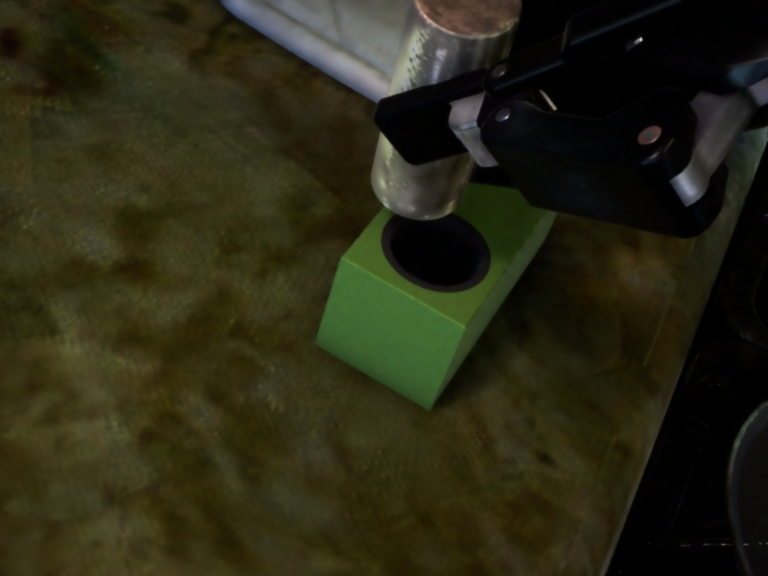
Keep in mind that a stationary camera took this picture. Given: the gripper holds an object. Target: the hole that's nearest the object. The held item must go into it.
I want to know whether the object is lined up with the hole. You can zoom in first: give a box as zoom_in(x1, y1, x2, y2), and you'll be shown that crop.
zoom_in(220, 0, 660, 440)
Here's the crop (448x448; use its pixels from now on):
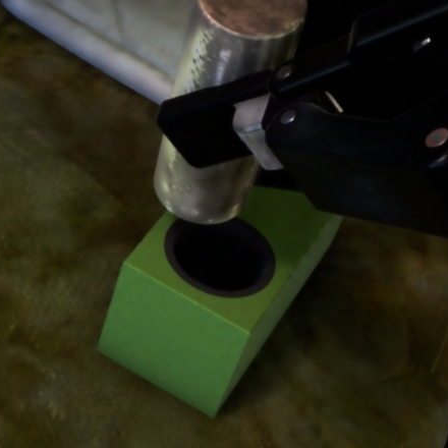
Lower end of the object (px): (201, 186)
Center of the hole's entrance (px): (220, 253)
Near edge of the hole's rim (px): (208, 286)
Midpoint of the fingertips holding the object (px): (190, 94)
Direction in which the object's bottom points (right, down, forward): [-0.15, 0.56, 0.82]
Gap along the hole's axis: 23.0 mm
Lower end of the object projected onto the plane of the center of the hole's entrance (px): (183, 236)
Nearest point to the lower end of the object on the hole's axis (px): (239, 203)

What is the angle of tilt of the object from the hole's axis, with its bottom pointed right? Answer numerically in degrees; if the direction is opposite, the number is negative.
2.6

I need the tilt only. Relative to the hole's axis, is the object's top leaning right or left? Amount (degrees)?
Left, 2.6 degrees

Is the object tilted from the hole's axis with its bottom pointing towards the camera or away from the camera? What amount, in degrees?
Away, 7.6 degrees

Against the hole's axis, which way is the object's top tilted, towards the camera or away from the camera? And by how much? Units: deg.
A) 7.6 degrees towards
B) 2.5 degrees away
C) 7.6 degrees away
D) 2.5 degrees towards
A

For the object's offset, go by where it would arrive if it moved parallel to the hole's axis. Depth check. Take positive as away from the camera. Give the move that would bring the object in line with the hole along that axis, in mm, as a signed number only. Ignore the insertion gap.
-1.3

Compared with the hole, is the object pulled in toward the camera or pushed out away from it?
Pushed out
